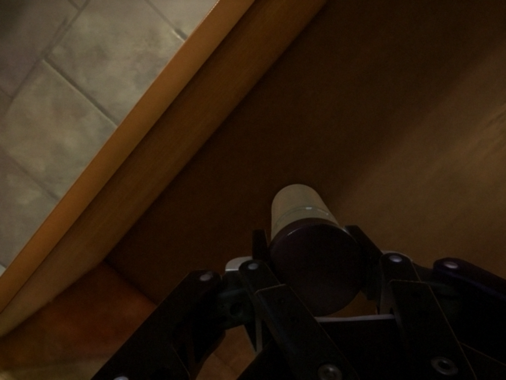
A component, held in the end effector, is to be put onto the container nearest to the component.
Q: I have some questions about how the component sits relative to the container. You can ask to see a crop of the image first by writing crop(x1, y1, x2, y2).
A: crop(230, 190, 370, 330)
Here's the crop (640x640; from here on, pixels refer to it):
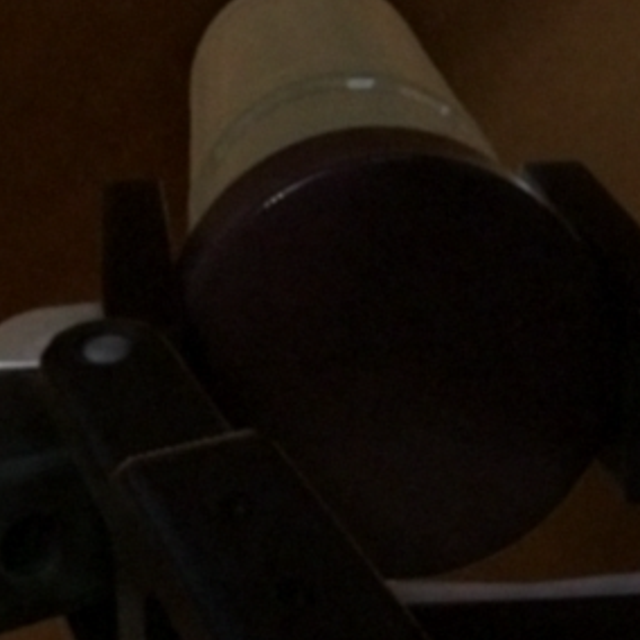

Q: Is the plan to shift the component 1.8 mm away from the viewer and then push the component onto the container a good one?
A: No. Tilt the component's tail end 5° to the left, pivoting on its leading end. Then make that move, and push it straight on.

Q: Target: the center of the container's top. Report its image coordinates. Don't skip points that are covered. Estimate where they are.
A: (360, 264)

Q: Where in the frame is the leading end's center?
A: (371, 328)

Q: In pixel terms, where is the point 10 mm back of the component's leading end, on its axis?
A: (392, 367)

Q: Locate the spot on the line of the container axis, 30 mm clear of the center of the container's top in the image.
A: (391, 375)

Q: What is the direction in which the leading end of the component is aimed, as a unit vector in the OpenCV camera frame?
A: [-0.02, -0.15, 0.99]

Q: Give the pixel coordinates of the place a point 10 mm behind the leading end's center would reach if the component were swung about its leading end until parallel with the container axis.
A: (383, 370)

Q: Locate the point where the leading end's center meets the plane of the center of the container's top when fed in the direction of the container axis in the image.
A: (350, 251)
